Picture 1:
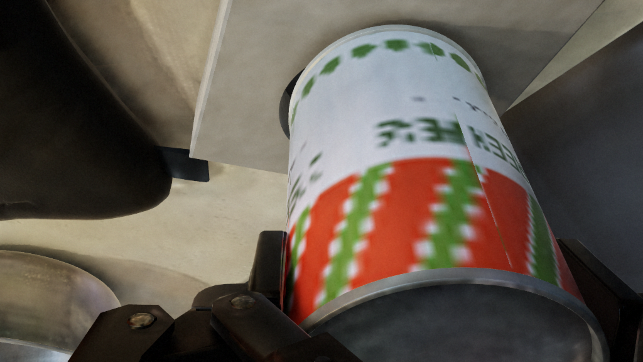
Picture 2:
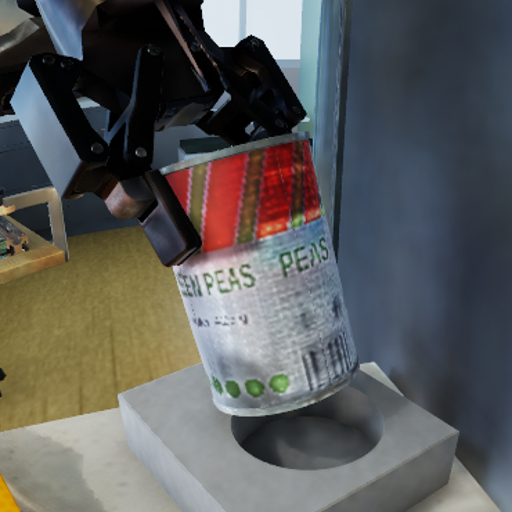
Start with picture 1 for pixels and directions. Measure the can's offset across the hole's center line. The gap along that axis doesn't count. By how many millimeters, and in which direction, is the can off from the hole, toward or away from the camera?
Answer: 15.1 mm toward the camera

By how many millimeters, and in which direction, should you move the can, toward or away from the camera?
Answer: 15.1 mm away from the camera

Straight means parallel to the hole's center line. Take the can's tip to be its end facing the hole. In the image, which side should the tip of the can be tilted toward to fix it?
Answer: Right

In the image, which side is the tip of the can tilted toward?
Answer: Left

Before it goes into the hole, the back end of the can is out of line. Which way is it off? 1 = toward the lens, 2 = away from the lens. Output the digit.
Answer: 1

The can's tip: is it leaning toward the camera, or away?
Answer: away

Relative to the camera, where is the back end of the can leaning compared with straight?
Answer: Toward the camera

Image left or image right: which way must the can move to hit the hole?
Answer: Image left

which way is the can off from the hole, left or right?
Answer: right
